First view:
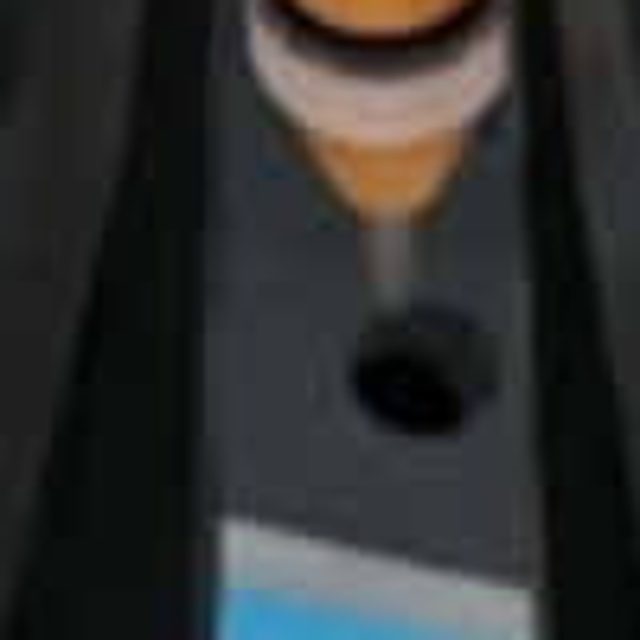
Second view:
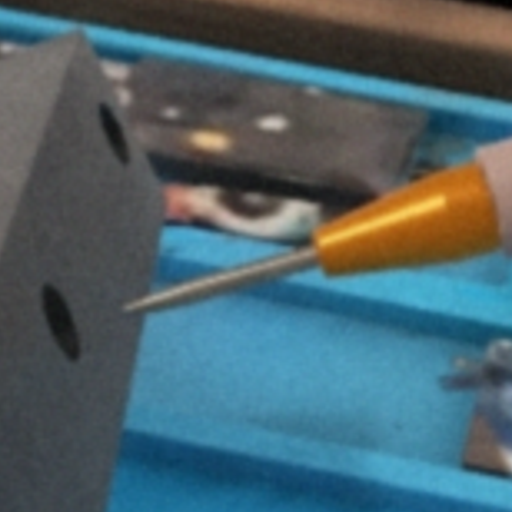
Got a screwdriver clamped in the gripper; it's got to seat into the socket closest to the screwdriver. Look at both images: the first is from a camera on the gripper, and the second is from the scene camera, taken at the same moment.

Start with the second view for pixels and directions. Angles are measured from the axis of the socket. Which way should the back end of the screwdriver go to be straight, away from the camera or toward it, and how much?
Toward the camera, 10 degrees.

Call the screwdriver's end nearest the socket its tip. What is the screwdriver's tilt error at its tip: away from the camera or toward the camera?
The tip is off by 10° toward the camera.

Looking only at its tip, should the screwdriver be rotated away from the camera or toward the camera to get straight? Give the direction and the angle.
Away from the camera, 10°

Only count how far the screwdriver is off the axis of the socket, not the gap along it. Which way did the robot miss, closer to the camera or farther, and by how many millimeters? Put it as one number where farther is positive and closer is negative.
+3 mm

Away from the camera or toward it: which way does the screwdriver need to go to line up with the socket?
toward

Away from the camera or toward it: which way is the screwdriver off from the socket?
away

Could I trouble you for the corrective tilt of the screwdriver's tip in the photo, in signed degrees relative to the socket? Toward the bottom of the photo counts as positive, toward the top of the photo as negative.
+5°

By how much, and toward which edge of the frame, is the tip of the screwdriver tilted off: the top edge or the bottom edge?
5° toward the top edge

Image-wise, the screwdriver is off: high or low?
Low
